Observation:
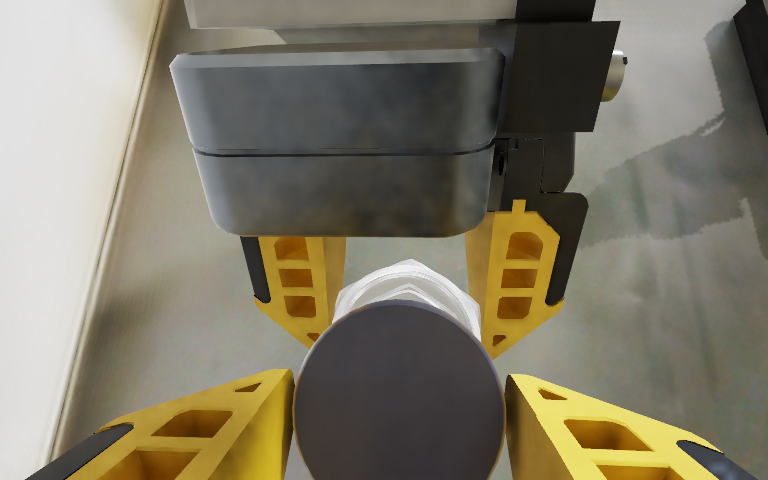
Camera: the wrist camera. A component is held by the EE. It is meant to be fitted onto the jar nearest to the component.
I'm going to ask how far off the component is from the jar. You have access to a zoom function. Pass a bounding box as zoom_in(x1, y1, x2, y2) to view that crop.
zoom_in(170, 90, 560, 480)
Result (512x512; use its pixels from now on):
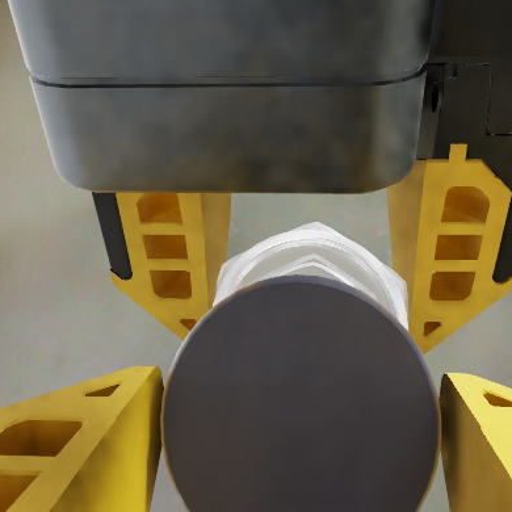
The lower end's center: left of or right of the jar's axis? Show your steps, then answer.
Lower end at (299, 407), jar at (307, 326)
Gap along the axis ≈ 9.7 mm
Pushed straight on, it lands at (300, 401)
Its miss has a component of 8.4 px left
Scale that way ≈ 4.67 px/mm
Offset = 8.4 / 4.67 = 1.8 mm
So: left
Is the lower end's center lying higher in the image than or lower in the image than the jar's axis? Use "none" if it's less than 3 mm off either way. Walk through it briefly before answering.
Lower end at (299, 407), jar at (307, 326)
Gap along the axis ≈ 9.7 mm
Pushed straight on, it lands at (300, 401)
Its miss has a component of 74.1 px down in the image
Scale that way ≈ 4.92 px/mm
Offset = 74.1 / 4.92 = 15.1 mm
So: lower
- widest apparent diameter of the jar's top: 208 px
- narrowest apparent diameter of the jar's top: 198 px
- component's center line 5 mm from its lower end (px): (298, 413)
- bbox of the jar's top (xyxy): [208, 230, 408, 436]
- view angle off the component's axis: 12°
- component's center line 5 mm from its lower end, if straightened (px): (299, 411)
